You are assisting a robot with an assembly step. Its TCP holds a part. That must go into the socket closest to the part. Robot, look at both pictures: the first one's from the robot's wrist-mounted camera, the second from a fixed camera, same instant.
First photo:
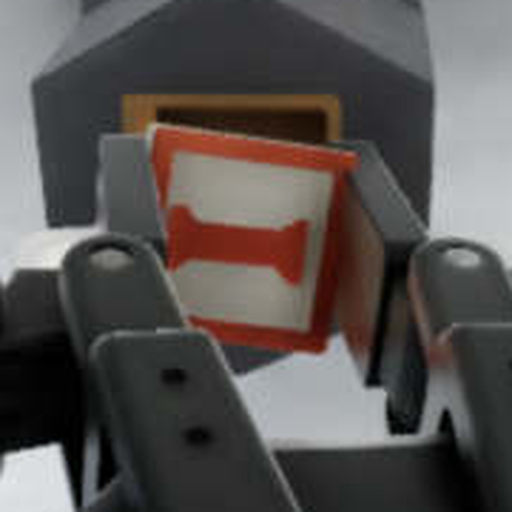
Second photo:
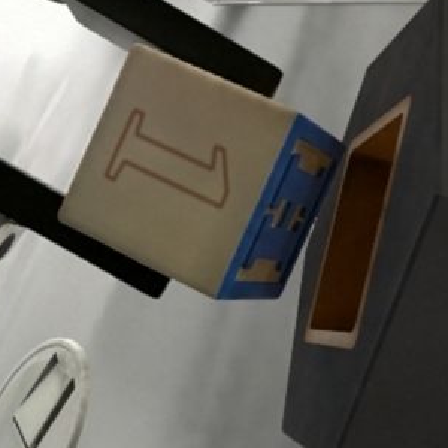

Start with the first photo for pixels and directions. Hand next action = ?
Swing the part's tail end 7° left and 27° away from the camera, pivoting on its leading end. Roll it 10° counterclockwise, as seen from its tail end. Then push it straight in.
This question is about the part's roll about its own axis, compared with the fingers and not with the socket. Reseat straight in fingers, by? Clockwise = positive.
-7°
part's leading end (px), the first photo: (222, 222)
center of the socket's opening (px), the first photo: (232, 193)
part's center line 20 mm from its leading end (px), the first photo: (234, 232)
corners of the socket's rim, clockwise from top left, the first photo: (133, 106), (326, 107), (326, 276), (145, 270)
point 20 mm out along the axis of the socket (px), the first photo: (217, 250)
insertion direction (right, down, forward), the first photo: [0.25, -0.36, 0.90]
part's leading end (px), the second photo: (289, 216)
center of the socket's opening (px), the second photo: (352, 230)
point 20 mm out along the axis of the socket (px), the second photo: (233, 198)
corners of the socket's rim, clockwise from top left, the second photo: (350, 152), (404, 108), (353, 332), (308, 330)
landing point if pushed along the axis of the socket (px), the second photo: (351, 233)
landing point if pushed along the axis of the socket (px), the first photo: (229, 194)
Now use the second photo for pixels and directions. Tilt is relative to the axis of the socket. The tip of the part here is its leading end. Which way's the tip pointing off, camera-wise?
Toward the camera.
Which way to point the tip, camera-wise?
Away from the camera.
